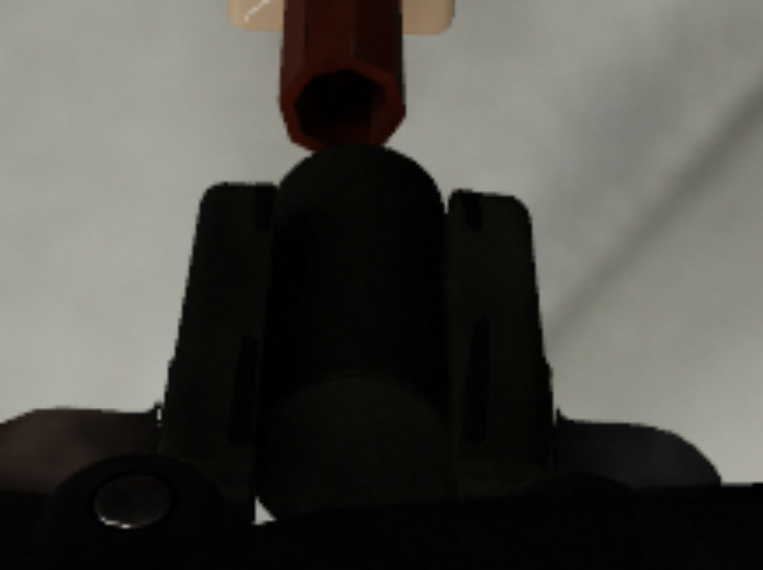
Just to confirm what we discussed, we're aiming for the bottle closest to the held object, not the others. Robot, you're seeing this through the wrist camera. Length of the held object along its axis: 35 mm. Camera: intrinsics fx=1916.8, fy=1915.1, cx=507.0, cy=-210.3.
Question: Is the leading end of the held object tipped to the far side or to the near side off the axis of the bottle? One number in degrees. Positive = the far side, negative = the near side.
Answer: 6
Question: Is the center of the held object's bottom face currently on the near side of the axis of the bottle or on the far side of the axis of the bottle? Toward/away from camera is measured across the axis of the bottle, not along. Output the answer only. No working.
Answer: Far side
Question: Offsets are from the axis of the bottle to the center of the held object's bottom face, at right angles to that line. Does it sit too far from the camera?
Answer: Yes.
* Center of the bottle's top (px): (342, 109)
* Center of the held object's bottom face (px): (357, 219)
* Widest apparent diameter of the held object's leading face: 177 px
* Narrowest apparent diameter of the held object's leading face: 151 px
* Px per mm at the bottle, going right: 10.1
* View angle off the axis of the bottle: 35°
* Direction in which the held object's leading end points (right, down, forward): [-0.07, -0.35, 0.94]
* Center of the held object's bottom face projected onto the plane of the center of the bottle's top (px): (357, 147)
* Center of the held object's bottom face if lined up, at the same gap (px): (341, 179)
